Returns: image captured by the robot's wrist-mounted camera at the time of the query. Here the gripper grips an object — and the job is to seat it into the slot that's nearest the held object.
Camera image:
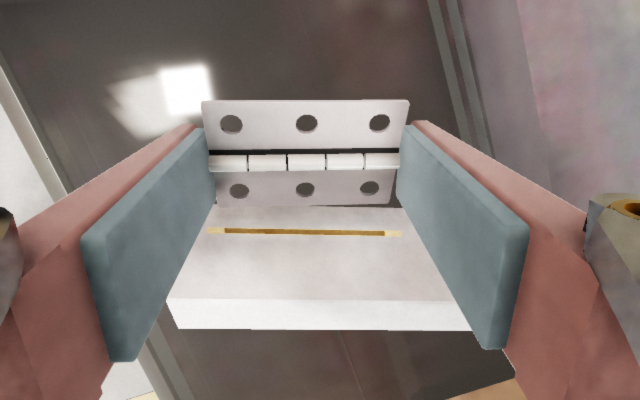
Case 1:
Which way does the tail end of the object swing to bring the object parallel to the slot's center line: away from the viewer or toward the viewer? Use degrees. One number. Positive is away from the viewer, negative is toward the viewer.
-4

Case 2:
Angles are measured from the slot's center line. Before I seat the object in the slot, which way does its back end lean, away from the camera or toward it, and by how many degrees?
Away from the camera, by 4 degrees.

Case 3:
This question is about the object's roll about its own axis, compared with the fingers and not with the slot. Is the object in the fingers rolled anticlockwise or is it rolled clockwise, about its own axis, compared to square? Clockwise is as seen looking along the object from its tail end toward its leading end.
anticlockwise

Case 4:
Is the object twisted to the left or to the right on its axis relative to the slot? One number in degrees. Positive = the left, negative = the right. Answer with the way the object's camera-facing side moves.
-4

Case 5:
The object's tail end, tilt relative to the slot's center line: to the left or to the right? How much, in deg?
0 degrees

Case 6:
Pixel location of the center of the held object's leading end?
(304, 204)

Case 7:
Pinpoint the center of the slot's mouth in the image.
(305, 232)

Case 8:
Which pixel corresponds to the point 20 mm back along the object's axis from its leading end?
(306, 147)

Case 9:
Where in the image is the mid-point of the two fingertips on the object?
(306, 160)

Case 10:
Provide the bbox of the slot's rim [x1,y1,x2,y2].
[223, 228, 385, 235]

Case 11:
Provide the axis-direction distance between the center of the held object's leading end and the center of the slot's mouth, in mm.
12 mm

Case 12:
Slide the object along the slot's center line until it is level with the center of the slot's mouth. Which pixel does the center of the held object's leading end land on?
(304, 231)

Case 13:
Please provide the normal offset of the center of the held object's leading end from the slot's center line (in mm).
0 mm
